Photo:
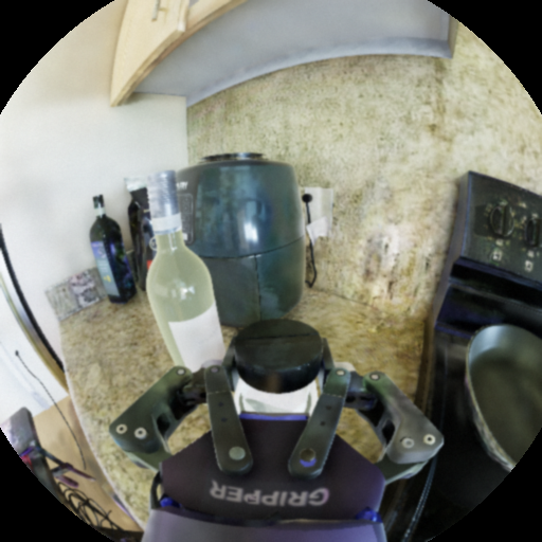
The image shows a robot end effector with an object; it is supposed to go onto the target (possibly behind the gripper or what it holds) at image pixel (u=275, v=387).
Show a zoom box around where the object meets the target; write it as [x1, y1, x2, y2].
[200, 310, 340, 450]
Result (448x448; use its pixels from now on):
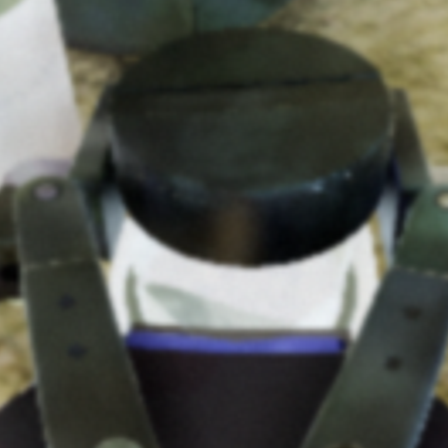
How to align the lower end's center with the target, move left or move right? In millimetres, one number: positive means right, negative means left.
-2.6
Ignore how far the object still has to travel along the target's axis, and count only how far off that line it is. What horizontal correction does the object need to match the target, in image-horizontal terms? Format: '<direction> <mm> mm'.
left 2.6 mm
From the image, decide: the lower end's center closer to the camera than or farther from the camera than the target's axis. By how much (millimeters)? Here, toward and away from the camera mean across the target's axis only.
6.6 mm farther
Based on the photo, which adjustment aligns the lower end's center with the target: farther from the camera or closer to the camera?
Closer
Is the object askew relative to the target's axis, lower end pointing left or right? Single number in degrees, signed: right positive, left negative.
0
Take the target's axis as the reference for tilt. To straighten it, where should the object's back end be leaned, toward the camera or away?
It should be leaned toward the camera.
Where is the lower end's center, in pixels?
[251, 169]
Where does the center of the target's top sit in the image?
[240, 248]
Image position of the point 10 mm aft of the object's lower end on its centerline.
[251, 132]
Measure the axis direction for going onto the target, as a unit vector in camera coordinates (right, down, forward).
[0.03, 0.90, 0.43]
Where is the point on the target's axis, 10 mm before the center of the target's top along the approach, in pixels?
[239, 222]
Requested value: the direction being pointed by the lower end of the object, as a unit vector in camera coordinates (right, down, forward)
[0.02, 0.96, 0.30]
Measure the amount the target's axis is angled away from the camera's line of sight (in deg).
33
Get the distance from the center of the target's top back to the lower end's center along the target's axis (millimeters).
20.1
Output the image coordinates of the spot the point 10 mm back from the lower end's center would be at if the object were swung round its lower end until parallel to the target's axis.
[251, 137]
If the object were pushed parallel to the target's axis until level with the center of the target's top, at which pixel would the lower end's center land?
[251, 224]
